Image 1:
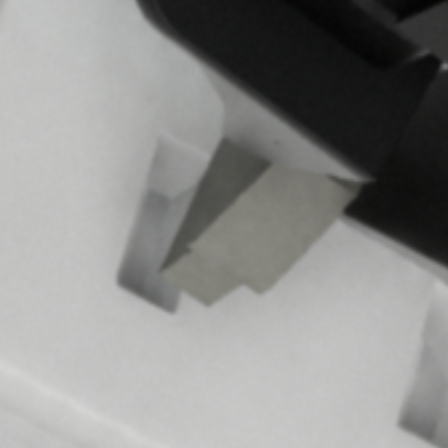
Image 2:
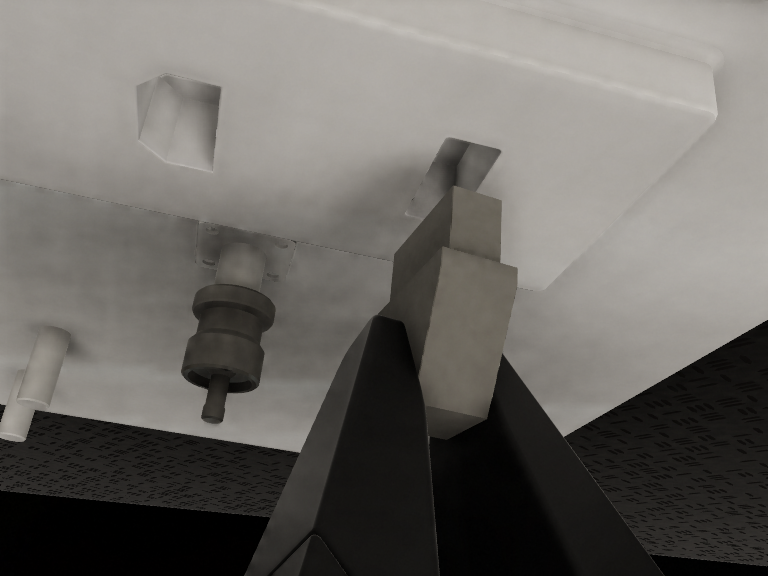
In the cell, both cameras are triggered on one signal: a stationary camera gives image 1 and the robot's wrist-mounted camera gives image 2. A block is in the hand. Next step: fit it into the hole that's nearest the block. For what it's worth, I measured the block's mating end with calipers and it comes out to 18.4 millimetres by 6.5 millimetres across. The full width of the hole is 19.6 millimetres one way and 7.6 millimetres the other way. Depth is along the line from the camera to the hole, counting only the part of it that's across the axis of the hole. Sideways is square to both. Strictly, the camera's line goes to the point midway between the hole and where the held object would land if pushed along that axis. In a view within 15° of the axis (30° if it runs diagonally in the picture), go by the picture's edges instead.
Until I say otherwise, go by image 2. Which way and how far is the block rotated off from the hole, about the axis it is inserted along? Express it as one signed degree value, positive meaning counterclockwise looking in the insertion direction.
-7°
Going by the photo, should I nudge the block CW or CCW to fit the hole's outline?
Nudge it 7° CCW.
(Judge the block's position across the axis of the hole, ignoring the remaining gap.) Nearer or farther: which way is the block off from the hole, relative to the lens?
Nearer
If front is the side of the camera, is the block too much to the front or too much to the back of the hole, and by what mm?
Too much to the front, 3.4 mm.
